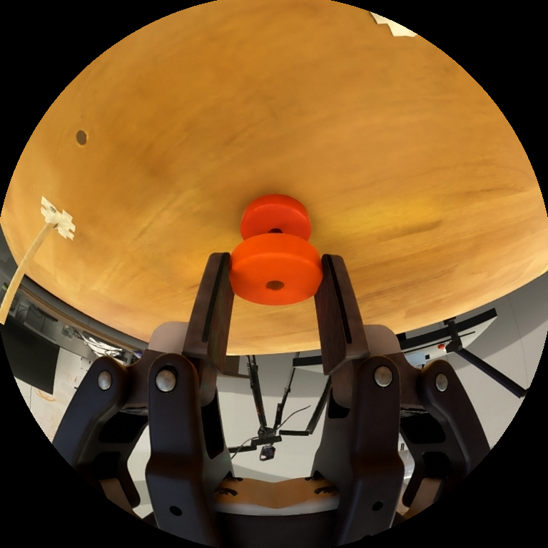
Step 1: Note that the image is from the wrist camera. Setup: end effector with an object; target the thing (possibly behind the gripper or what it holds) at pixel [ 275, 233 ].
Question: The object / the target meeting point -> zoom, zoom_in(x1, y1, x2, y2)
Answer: zoom_in(180, 130, 370, 320)
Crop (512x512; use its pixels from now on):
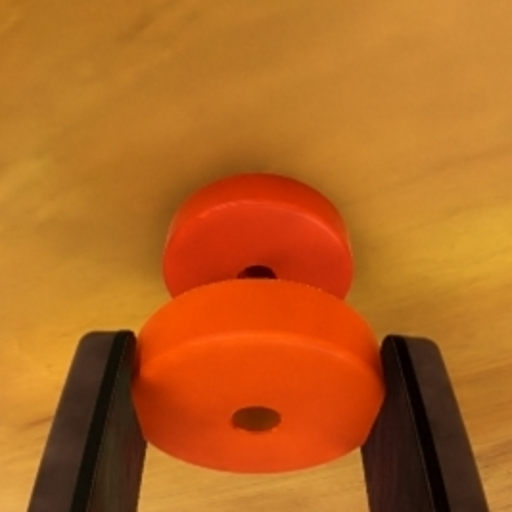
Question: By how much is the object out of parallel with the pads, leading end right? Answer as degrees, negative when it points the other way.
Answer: -0.1
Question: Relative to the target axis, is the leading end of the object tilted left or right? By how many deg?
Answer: left, 1.2 degrees
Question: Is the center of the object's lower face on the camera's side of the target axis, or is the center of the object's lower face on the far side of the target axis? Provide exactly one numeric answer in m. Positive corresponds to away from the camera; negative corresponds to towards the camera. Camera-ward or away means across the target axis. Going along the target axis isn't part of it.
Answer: -0.0068
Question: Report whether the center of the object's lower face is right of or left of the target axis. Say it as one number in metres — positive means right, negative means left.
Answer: 0.0003
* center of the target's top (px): [257, 280]
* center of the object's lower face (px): [256, 364]
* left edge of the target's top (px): [161, 278]
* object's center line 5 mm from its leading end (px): [256, 392]
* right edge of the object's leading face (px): [376, 367]
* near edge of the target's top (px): [260, 200]
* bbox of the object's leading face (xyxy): [134, 275, 379, 426]
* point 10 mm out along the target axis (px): [256, 319]
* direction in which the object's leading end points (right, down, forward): [0.01, -0.83, 0.56]
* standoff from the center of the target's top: 0.0248 m
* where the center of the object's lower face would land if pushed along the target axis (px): [260, 253]
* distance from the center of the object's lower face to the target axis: 0.0068 m
